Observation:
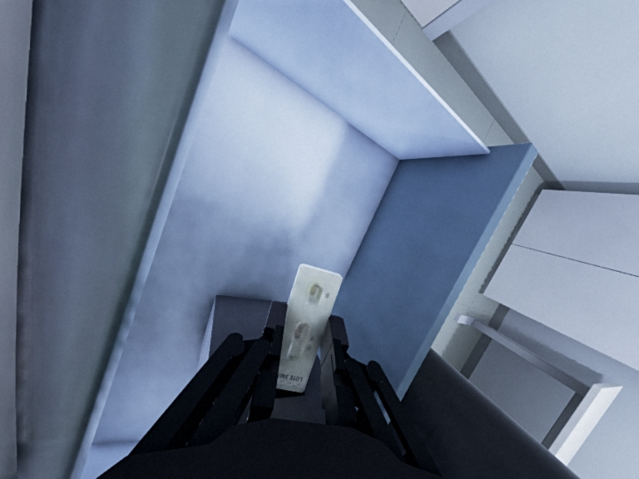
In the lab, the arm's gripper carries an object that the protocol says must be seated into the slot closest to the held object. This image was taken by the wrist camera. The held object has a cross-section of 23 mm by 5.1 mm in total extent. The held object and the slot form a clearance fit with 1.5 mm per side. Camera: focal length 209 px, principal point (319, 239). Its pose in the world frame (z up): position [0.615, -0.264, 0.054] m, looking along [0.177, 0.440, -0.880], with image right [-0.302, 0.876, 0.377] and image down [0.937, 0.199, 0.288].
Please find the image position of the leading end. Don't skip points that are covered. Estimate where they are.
(283, 386)

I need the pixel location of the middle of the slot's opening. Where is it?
(282, 390)

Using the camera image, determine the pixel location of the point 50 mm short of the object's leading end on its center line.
(311, 302)

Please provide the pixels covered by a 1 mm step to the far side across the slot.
1.6

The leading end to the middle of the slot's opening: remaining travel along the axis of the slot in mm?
2.8 mm

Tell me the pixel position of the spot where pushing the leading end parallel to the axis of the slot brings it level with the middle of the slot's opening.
(281, 390)

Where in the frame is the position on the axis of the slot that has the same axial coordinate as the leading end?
(283, 386)

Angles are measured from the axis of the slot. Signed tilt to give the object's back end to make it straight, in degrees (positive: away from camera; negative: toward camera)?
-4°

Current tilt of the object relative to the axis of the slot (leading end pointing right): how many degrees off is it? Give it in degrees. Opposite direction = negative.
+2

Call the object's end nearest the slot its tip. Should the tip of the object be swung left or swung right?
It should be swung left.

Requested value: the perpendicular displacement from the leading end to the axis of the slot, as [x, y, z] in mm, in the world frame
[0.0, 0.4, 0.2]

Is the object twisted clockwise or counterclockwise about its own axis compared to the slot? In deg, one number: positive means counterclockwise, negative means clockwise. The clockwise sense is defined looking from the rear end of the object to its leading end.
-17

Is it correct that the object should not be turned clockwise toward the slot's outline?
Yes

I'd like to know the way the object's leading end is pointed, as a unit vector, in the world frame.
[1.00, -0.04, 0.07]

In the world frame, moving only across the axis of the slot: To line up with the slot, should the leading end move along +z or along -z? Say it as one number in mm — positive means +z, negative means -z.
+0.2
